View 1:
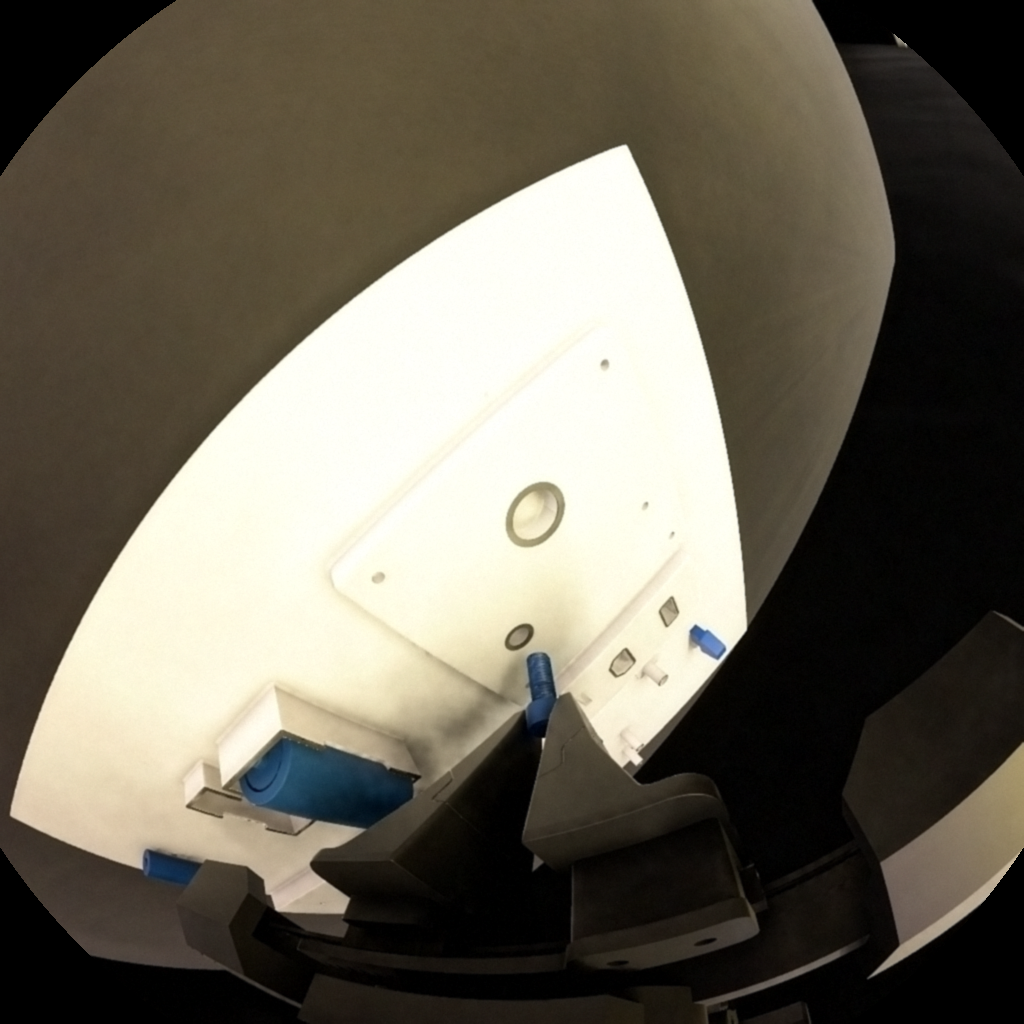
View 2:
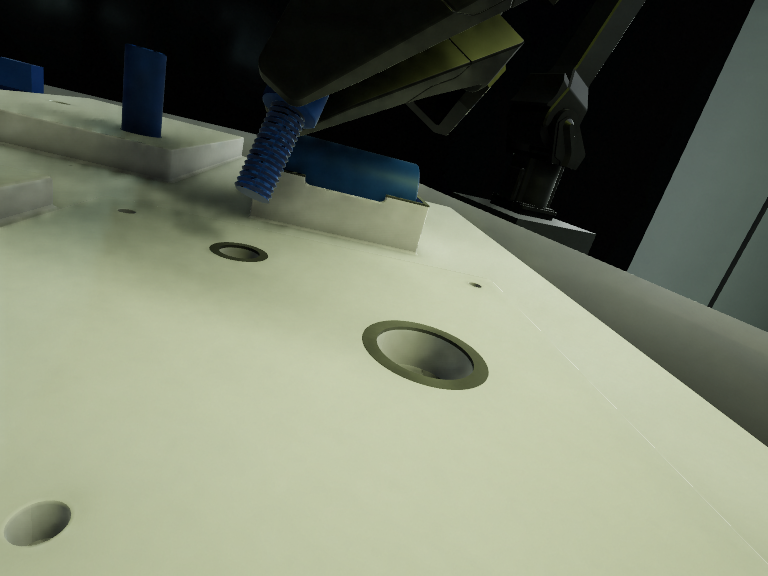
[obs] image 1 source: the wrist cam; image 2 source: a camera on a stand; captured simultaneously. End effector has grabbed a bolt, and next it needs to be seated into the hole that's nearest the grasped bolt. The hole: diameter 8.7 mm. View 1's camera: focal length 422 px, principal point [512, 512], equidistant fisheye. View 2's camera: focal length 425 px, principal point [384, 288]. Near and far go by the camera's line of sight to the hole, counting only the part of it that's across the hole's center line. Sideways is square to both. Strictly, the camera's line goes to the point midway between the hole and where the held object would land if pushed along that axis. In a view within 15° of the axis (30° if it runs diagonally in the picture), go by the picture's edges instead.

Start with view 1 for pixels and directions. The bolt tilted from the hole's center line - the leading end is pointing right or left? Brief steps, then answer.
Leading end at [538, 659]
20 mm back along its center line: [545, 706]
If it were straight, that would be at [573, 696]
The difference has a component of 26.8 px left
At about 3.14 px/mm, that's 26.8 / 3.14 = 8.5 mm
Its tail end leans asin(8.5 / 20) = 25° that way, so its leading end points right
Final answer: Right
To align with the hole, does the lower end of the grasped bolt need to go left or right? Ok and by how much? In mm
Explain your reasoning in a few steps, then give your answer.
Leading end at [538, 659], hole at [519, 637]
Gap along the axis ≈ 13.2 mm
Pushed straight in, it lands at [518, 637]
Its miss has a component of 0.9 px left
Scale that way ≈ 2.71 px/mm
Offset = 0.9 / 2.71 = 0.3 mm
Final answer: Right, 0.3 mm
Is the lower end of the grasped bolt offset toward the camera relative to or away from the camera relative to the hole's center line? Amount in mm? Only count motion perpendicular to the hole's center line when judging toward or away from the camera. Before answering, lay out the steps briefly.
View 1: leading end at [538, 659], hole at [519, 637]
View 2: leading end at [251, 194], hole at [239, 251]
Let g be the gap along the axis, d the offset away from view 1's camera, and s the offset to the right in view 1
s ≈ -0.3 mm
In view 1 it looks 10.1 mm out along the axis: 0.8 g + 0.6 d = 10.1
In view 2 it looks 0.8 mm across the axis (right is positive): -0.97 d - 0.24 s = 0.8
Solving: g = 13.2 mm, d = -0.8 mm
Final answer: Toward, 0.8 mm
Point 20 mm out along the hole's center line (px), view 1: [550, 671]
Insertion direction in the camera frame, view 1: [-0.52, -0.39, 0.76]
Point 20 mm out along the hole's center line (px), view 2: [252, 161]
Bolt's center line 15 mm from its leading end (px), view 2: [279, 133]
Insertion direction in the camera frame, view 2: [-0.25, 0.91, 0.33]
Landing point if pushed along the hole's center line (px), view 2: [243, 251]
